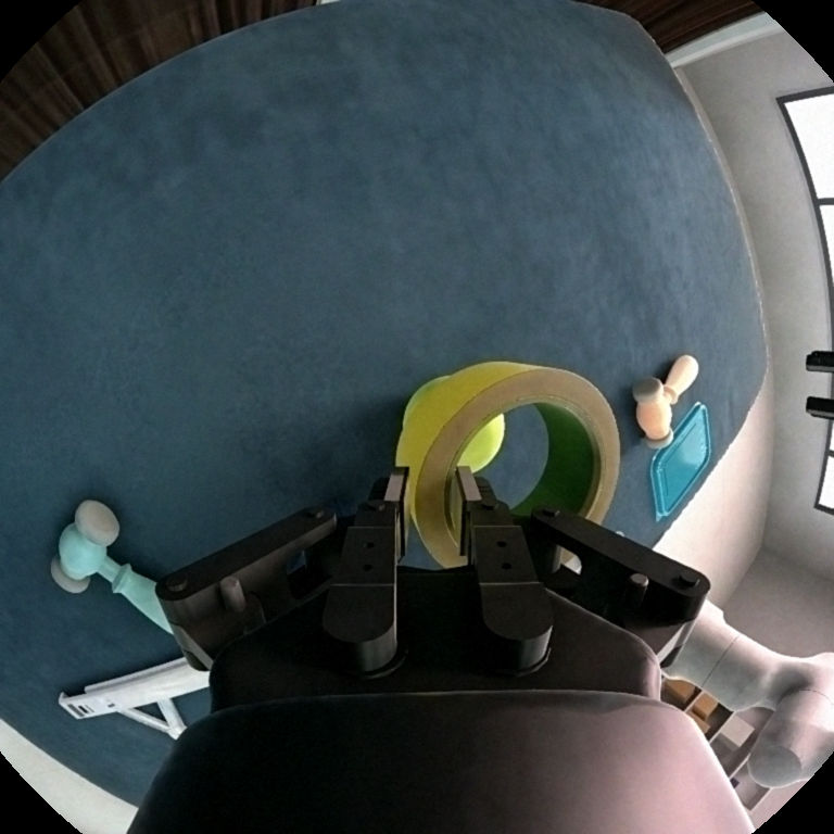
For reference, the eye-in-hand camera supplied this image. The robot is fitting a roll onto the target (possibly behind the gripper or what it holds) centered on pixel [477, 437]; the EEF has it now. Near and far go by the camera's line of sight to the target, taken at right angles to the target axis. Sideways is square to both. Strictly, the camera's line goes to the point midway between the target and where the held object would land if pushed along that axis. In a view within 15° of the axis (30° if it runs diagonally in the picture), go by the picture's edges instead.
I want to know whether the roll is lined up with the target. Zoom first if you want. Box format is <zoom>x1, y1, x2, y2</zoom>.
<zoom>390, 350, 650, 610</zoom>
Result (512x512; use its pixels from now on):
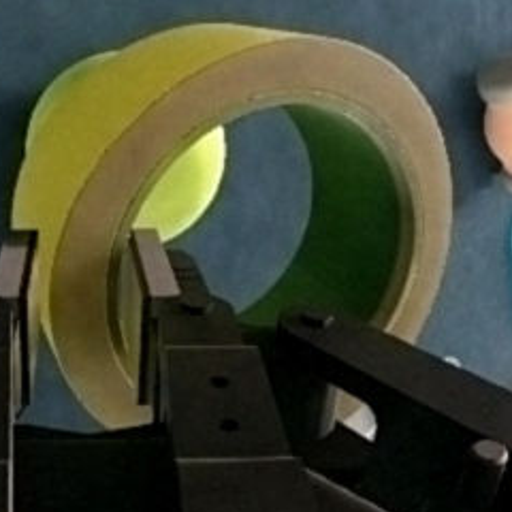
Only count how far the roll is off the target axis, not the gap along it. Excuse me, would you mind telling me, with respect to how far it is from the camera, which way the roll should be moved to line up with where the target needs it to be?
Nearer the camera
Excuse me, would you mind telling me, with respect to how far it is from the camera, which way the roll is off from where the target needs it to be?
Too far from the camera
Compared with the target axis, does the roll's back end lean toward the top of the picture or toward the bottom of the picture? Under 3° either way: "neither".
Down
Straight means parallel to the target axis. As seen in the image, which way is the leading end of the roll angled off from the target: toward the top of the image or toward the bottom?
top
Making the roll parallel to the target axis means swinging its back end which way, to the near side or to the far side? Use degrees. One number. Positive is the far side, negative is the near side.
7
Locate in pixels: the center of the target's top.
(172, 173)
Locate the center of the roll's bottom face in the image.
(197, 208)
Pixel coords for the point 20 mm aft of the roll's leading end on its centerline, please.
(227, 230)
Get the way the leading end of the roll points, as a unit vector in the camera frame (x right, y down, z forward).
[-0.20, -0.19, 0.96]
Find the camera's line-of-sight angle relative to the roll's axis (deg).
29
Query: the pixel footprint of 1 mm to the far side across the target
2.9
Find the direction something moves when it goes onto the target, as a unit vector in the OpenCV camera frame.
[-0.34, -0.19, 0.92]
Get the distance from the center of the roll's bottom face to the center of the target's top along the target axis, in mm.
11
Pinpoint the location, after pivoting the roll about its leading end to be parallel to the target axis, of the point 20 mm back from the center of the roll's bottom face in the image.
(236, 229)
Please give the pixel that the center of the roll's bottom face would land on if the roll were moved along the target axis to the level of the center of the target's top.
(177, 197)
